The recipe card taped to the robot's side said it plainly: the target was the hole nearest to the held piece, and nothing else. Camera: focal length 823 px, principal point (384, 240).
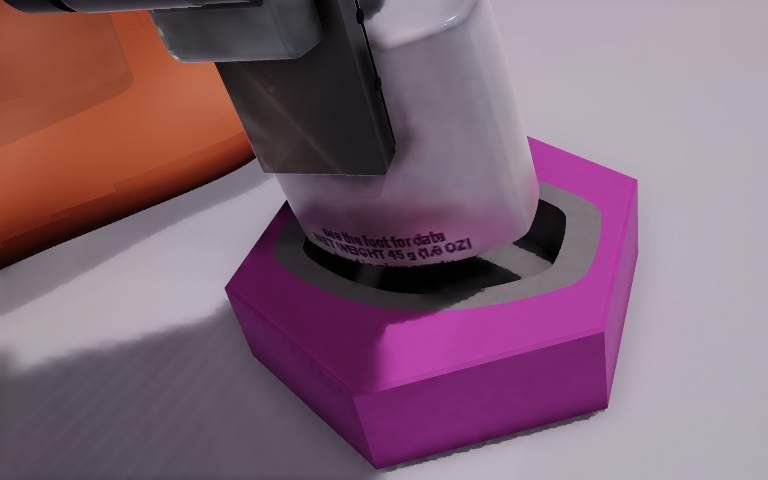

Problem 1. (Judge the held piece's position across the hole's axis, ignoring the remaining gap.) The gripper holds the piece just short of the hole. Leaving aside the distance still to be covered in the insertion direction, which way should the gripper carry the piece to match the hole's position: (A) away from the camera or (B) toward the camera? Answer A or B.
A

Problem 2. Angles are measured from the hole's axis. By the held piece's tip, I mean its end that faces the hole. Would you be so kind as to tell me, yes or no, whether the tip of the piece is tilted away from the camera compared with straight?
Yes

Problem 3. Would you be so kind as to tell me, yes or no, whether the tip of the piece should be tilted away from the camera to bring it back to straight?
No

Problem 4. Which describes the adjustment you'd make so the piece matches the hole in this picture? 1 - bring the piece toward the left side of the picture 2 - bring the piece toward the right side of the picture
2

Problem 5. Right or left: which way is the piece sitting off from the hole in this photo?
left

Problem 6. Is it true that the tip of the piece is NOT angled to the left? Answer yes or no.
yes
